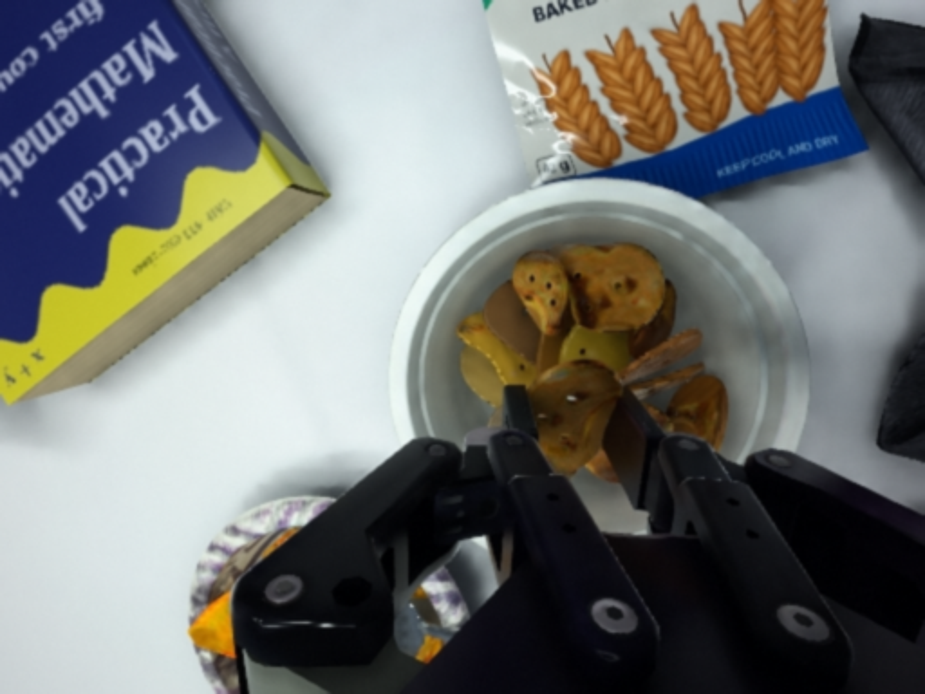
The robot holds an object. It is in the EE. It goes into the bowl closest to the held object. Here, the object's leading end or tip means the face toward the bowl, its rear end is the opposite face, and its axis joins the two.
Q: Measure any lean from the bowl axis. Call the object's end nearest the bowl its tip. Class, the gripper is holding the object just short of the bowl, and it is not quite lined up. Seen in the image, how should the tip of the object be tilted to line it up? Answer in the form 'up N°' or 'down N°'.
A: down 34°

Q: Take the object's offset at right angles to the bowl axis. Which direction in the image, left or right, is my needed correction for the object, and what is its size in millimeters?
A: Right, 10.0 mm

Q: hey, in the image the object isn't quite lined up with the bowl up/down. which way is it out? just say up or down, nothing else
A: down

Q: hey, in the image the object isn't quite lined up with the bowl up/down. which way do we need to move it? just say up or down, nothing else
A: up
